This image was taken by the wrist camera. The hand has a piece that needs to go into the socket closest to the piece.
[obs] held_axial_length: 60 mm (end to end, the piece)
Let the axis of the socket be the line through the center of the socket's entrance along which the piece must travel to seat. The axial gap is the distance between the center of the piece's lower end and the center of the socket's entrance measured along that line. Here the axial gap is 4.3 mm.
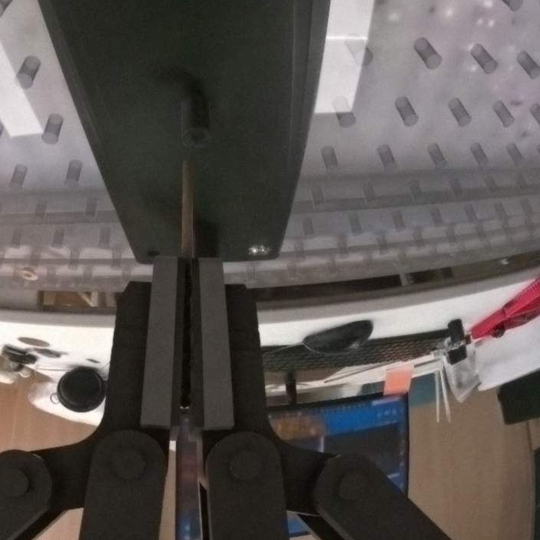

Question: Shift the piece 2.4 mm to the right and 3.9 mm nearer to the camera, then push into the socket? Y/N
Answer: No. Swing the piece's tail end 5 degrees nearer to the camera, pivoting on its leading end. Then make that move, and push it straight in.
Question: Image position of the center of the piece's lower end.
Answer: [187, 161]
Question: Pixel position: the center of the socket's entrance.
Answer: [196, 139]
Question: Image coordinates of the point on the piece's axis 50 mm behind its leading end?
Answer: [185, 360]
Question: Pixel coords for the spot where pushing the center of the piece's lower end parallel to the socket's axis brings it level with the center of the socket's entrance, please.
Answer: [187, 149]
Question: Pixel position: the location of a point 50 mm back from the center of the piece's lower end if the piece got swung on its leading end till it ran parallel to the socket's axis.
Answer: [188, 357]
